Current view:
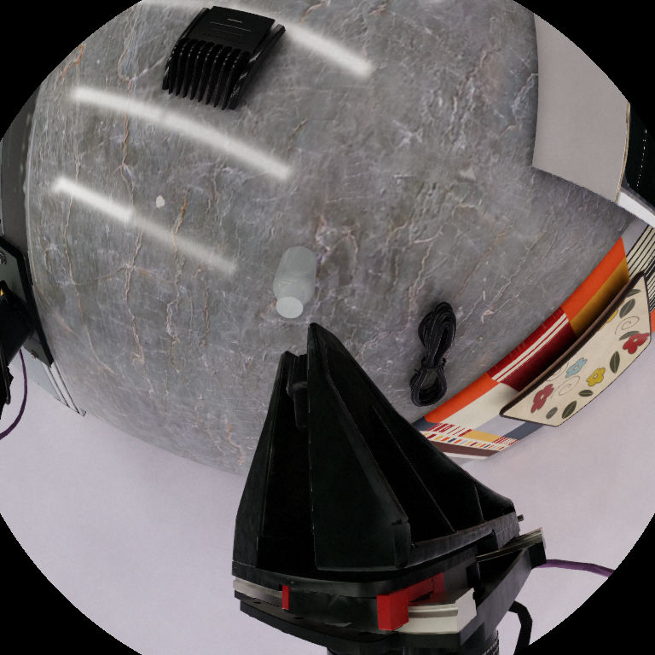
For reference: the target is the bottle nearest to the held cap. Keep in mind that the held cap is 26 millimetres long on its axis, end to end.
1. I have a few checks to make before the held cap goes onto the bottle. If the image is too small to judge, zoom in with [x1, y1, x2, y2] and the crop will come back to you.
[220, 270, 440, 490]
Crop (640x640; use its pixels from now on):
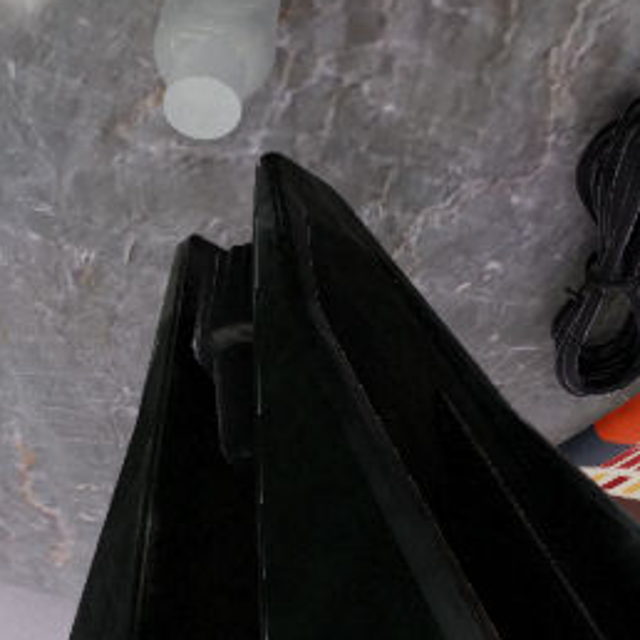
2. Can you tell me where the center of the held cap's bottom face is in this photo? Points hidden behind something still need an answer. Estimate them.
(262, 282)
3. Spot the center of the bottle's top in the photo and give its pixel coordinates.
(201, 108)
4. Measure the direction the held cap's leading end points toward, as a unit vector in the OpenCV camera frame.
[0.00, -0.66, 0.75]
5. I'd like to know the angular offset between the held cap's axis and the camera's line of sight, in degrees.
50
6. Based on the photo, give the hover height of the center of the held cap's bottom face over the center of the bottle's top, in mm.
26.9
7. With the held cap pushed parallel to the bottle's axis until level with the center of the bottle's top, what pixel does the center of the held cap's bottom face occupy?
(272, 144)
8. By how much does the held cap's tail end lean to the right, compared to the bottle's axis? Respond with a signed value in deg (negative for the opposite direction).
0
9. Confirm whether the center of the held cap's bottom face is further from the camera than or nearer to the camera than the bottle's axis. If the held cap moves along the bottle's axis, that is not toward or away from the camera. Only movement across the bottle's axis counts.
Further
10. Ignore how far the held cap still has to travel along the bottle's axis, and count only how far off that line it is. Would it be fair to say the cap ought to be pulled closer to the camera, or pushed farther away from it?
pulled
